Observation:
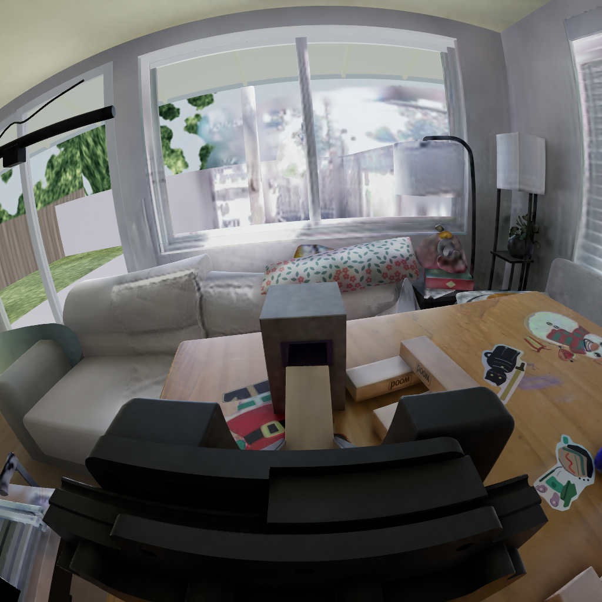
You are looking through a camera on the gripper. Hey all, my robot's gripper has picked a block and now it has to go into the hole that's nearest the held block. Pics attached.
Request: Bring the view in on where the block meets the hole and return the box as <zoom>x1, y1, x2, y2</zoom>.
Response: <zoom>260, 300, 410, 450</zoom>
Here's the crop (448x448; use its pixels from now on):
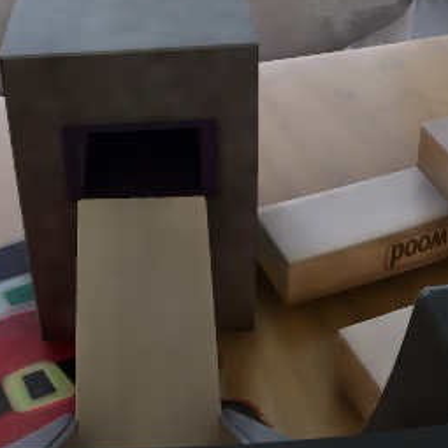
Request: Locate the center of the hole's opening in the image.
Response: [141, 162]
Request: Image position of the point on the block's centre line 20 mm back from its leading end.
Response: [144, 306]
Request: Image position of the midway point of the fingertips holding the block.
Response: [142, 431]
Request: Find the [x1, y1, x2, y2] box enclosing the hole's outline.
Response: [76, 127, 203, 195]
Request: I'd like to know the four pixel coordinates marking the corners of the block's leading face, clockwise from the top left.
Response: [77, 197], [205, 194], [201, 230], [81, 233]
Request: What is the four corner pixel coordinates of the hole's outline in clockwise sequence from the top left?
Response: [76, 133], [201, 127], [203, 189], [82, 195]
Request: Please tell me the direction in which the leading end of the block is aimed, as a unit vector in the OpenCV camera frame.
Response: [-0.02, -0.73, 0.68]
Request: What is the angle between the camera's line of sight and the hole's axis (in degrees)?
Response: 33
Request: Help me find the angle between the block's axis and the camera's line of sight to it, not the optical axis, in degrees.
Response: 60
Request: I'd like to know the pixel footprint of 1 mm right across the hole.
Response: 4.7
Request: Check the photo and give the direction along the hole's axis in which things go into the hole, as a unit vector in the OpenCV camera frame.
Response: [0.01, -0.39, 0.92]
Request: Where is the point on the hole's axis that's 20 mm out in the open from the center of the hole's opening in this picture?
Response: [141, 218]
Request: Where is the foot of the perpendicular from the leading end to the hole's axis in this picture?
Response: [141, 205]
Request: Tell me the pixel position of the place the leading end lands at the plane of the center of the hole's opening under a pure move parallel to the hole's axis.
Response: [141, 171]
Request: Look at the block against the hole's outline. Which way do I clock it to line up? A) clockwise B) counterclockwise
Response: B
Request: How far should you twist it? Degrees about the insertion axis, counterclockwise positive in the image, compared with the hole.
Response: +2
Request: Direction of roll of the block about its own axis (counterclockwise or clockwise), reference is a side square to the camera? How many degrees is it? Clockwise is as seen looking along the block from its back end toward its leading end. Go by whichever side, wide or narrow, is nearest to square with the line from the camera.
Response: 1 degree clockwise
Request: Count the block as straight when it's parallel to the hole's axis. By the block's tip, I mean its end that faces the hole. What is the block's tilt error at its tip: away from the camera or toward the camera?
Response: The tip is off by 24° toward the camera.
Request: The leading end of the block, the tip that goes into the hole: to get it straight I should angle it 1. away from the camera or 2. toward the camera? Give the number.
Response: 1
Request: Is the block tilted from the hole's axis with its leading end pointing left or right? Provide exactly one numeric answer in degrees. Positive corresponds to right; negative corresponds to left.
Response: -1
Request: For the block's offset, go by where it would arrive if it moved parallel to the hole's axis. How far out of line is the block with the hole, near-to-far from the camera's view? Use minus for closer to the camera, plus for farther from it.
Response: +2.3 mm
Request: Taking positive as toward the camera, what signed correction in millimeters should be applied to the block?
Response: +2.3 mm
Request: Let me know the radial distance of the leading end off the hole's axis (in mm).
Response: 2.3
